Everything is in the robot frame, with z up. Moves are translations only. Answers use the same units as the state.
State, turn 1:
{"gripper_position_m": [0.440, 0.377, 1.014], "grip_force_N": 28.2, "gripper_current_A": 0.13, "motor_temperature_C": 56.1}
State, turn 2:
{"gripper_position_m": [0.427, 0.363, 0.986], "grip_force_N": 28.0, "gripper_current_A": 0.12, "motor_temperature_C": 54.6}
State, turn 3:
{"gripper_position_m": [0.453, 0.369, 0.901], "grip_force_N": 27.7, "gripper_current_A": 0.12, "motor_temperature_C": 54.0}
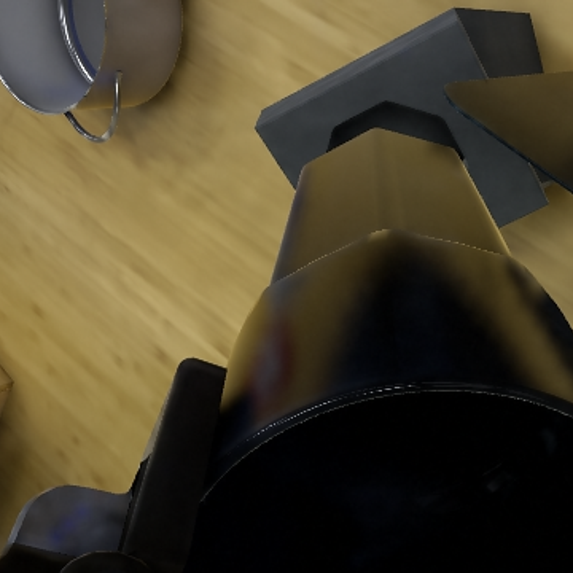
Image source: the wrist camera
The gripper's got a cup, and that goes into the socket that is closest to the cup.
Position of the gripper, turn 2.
[0.427, 0.363, 0.986]
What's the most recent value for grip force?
27.7 N
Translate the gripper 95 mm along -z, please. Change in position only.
[0.000, 0.000, -0.095]
